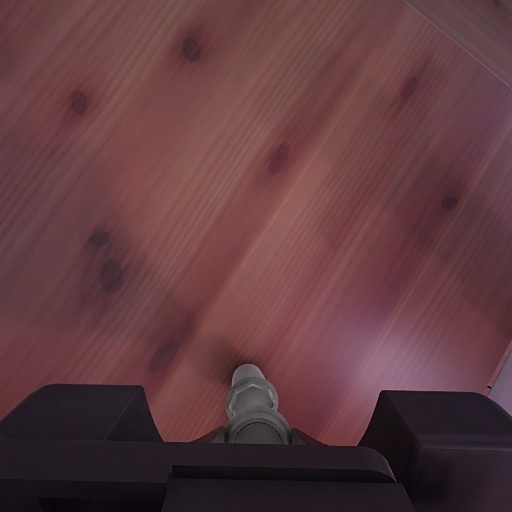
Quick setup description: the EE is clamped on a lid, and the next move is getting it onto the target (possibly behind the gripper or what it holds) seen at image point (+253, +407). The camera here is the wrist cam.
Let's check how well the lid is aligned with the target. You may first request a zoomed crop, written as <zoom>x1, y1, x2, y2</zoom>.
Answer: <zoom>180, 332, 360, 512</zoom>
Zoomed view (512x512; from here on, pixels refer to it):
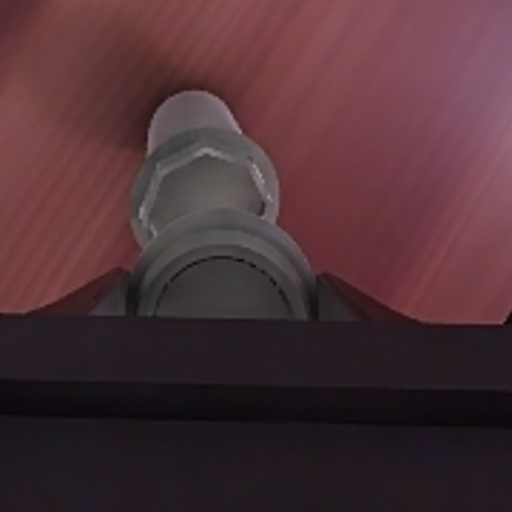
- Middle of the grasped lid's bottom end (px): (222, 309)
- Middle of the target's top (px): (207, 213)
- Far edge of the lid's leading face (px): (240, 412)
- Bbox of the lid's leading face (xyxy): [124, 207, 319, 413]
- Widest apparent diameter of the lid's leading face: 207 px
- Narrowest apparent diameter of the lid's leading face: 195 px
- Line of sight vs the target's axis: 32°
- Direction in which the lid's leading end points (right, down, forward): [0.01, 0.08, 1.00]
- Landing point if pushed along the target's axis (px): (202, 205)
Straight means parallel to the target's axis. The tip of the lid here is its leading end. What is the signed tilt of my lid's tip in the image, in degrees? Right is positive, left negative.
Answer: 7°
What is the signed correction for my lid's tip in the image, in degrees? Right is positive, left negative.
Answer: -7°
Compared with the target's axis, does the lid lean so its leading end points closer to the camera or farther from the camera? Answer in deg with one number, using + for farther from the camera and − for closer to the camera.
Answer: 7
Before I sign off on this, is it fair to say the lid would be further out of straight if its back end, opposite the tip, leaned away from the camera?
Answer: No
